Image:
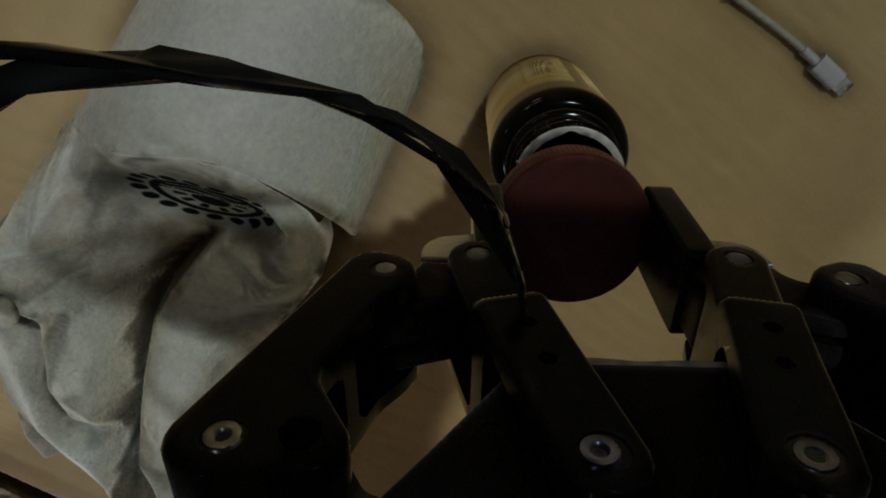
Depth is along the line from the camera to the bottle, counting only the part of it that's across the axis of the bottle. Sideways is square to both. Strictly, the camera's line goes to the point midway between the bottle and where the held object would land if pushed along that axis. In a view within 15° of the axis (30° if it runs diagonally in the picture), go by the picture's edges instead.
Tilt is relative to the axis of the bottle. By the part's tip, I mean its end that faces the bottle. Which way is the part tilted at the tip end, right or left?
Left
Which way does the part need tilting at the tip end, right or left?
Right
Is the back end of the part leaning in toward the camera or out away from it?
toward
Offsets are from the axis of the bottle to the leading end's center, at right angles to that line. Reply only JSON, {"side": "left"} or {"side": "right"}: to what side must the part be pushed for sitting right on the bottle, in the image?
{"side": "right"}
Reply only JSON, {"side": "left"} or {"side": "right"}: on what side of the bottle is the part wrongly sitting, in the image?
{"side": "left"}
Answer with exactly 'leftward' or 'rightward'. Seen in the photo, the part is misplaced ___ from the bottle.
leftward
